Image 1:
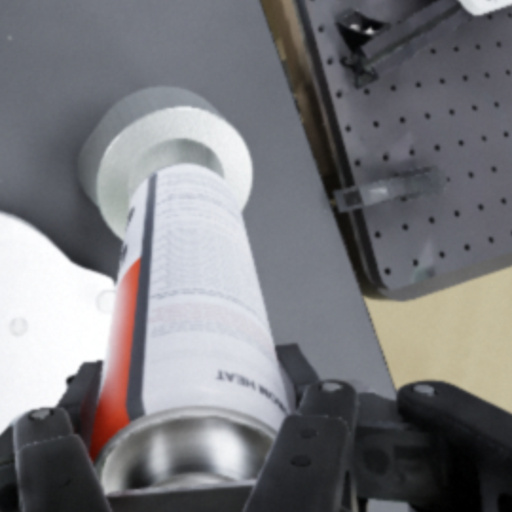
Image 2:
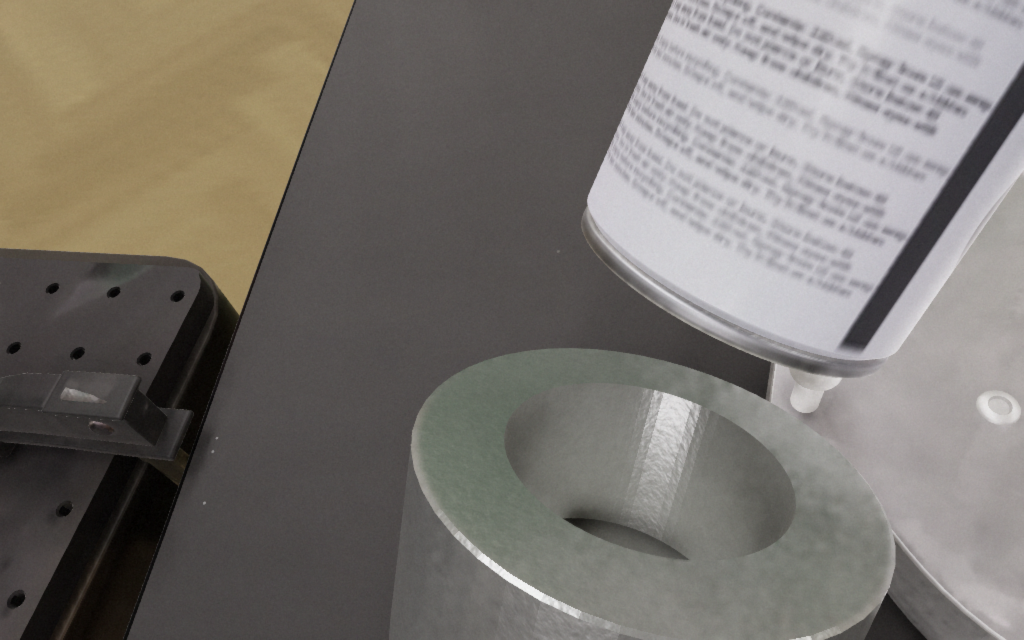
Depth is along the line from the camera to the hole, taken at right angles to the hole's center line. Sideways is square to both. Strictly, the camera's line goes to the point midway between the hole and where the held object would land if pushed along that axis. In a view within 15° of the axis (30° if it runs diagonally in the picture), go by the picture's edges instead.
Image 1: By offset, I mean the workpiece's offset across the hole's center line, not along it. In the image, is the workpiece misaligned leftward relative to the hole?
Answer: Yes

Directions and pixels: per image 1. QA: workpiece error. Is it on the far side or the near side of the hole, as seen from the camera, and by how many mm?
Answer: Near side, 4.6 mm

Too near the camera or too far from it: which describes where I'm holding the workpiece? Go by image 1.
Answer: Too near the camera.

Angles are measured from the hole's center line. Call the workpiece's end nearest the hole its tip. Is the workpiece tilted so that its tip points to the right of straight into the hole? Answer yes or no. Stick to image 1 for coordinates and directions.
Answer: yes

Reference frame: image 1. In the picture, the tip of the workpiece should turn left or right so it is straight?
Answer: left

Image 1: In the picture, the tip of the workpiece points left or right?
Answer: right
